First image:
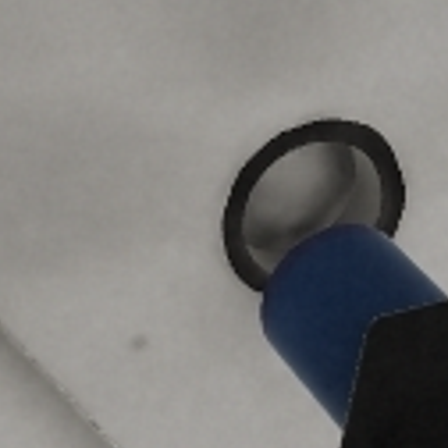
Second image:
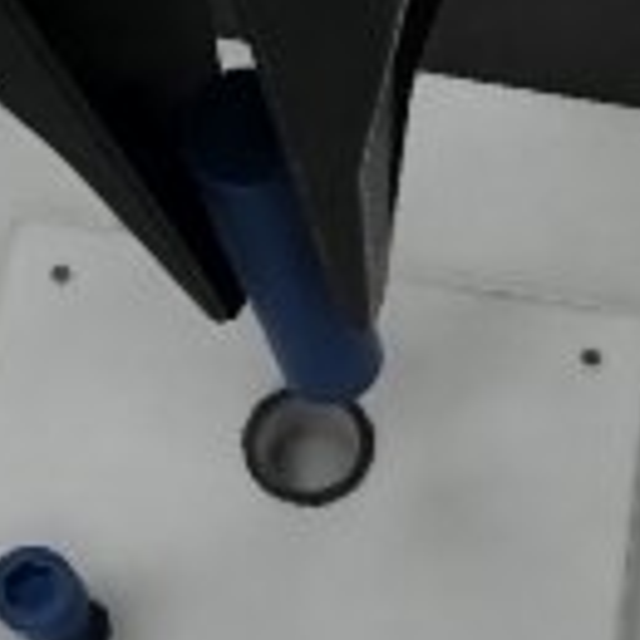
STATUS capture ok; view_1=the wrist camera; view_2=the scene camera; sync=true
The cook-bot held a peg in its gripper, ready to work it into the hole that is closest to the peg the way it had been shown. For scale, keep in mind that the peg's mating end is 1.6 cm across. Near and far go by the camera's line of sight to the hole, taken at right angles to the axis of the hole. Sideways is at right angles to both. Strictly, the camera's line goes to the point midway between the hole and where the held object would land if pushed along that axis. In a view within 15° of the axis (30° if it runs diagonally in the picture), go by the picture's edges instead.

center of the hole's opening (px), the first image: [315, 213]
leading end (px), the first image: [331, 292]
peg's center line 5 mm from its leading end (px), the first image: [354, 317]
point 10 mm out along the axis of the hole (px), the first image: [353, 252]
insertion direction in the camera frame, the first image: [-0.47, -0.47, 0.74]
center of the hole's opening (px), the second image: [308, 443]
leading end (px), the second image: [331, 358]
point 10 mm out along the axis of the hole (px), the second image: [300, 414]
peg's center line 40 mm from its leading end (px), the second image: [271, 186]
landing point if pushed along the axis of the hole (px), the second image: [343, 420]
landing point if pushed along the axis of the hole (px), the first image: [256, 209]
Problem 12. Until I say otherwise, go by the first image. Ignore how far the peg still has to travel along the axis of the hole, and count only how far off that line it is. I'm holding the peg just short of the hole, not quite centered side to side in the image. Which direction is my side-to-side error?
Leftward.
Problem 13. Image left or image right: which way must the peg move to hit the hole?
Image right
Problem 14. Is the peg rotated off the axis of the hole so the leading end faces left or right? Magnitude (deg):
left, 1 deg
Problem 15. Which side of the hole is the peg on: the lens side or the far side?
the lens side
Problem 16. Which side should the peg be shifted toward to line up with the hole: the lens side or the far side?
the far side
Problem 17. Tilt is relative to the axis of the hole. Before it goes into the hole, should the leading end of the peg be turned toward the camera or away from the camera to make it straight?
away
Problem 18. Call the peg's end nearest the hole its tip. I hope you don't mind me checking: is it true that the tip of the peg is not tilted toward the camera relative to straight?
No
